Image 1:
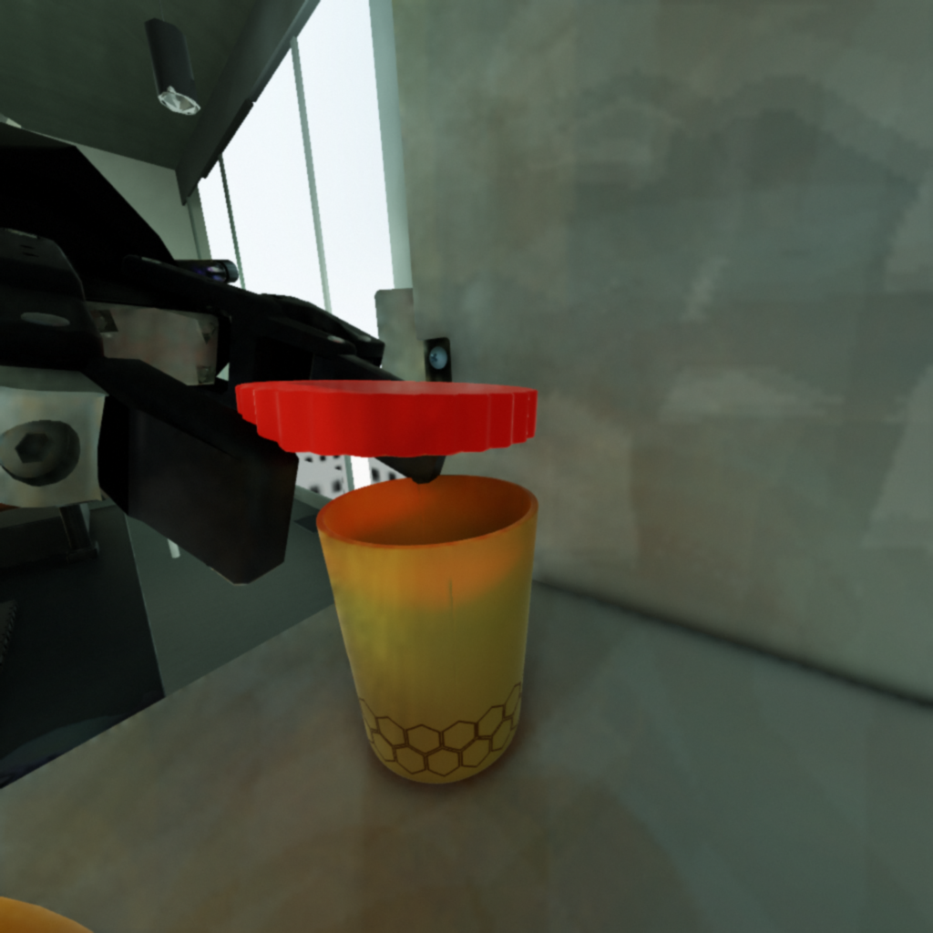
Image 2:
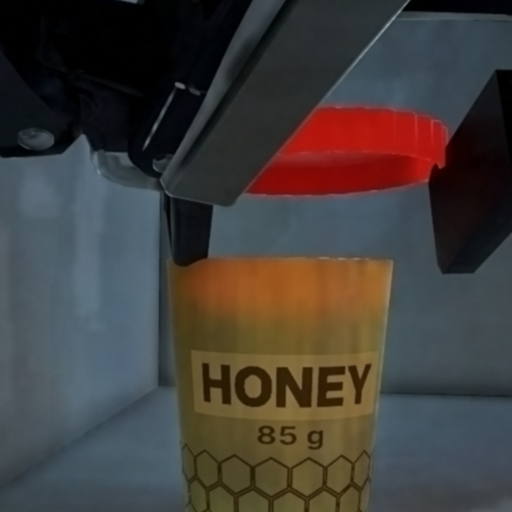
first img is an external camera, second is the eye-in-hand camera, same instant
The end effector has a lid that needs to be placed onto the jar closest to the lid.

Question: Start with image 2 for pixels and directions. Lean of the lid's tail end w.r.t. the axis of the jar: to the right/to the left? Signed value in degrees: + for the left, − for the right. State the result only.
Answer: 1
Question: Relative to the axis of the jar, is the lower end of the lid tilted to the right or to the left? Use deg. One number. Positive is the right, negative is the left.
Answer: 1
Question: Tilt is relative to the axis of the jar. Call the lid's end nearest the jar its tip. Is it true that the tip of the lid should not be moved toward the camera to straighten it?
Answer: Yes
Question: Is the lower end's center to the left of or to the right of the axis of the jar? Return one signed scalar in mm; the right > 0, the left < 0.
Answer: 7.4
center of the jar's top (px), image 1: [429, 501]
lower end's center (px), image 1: [398, 427]
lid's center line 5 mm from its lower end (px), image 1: [397, 400]
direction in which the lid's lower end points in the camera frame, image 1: [-0.02, 0.97, 0.25]
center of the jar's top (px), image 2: [278, 259]
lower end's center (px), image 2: [316, 176]
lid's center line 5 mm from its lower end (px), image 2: [316, 151]
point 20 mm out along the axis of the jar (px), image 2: [279, 160]
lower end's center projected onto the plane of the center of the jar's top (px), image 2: [315, 259]
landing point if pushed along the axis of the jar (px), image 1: [405, 512]
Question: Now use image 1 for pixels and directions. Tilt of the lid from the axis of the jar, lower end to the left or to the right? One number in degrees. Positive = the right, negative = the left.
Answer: -4
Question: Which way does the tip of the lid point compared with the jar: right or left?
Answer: Left
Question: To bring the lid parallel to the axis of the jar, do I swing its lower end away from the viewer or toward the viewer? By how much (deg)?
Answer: toward, 2°
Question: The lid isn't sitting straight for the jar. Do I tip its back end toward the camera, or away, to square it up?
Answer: Away
